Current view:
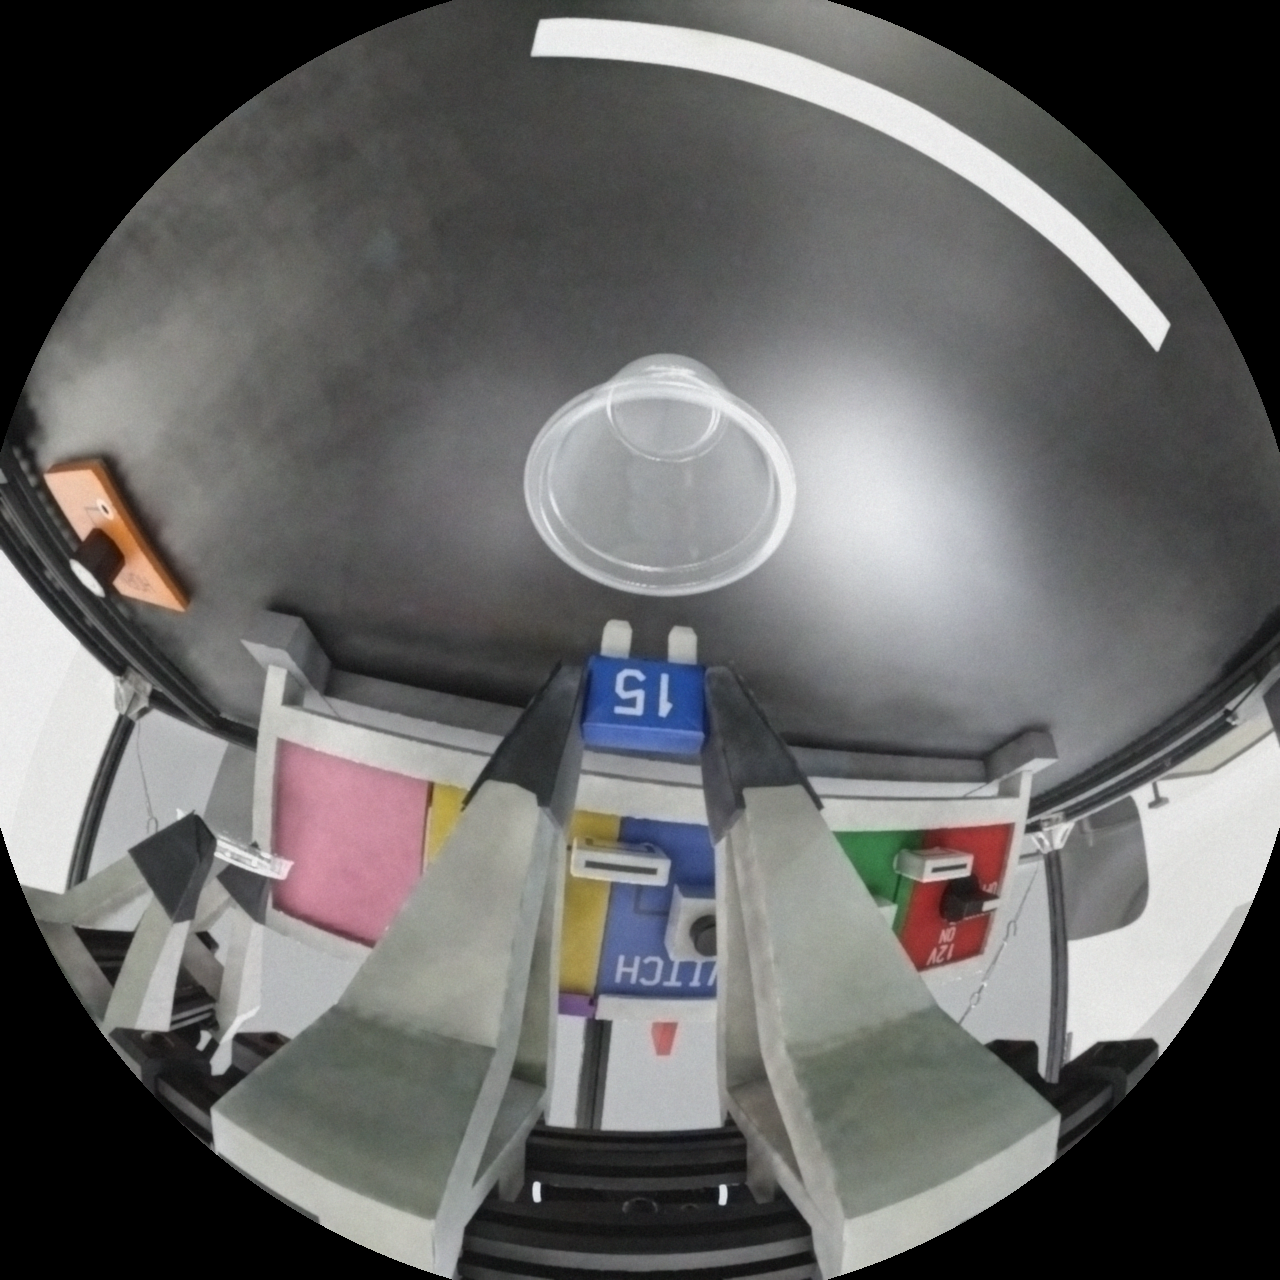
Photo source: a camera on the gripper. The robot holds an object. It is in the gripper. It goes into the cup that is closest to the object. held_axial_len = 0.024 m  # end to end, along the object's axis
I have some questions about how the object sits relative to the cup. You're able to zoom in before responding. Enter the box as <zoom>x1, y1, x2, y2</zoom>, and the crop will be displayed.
<zoom>410, 310, 940, 840</zoom>
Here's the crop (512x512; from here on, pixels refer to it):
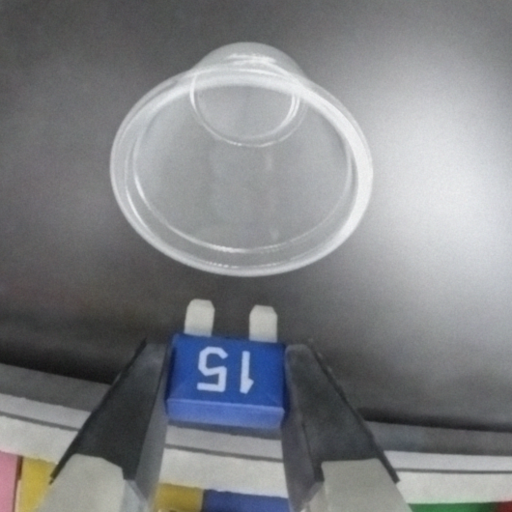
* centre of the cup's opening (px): [240, 191]
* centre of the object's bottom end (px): [233, 303]
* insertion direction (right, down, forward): [0.08, -0.81, 0.58]
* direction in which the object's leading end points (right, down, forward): [0.08, -0.81, 0.58]
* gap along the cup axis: 5 mm
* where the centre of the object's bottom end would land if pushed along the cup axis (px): [234, 282]
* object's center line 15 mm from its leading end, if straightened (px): [227, 371]
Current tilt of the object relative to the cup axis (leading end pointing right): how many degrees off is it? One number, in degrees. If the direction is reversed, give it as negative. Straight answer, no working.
0
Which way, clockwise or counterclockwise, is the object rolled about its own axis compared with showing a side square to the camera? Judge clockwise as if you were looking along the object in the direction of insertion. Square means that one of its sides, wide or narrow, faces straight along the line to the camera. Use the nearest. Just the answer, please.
clockwise
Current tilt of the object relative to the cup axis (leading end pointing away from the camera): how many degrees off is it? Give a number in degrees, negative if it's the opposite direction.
0
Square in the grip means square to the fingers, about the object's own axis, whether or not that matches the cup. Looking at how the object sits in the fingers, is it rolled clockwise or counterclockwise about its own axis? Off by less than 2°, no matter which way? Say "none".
clockwise
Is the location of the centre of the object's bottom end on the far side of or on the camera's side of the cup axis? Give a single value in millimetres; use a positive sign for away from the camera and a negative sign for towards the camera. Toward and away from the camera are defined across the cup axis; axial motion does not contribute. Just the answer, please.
23
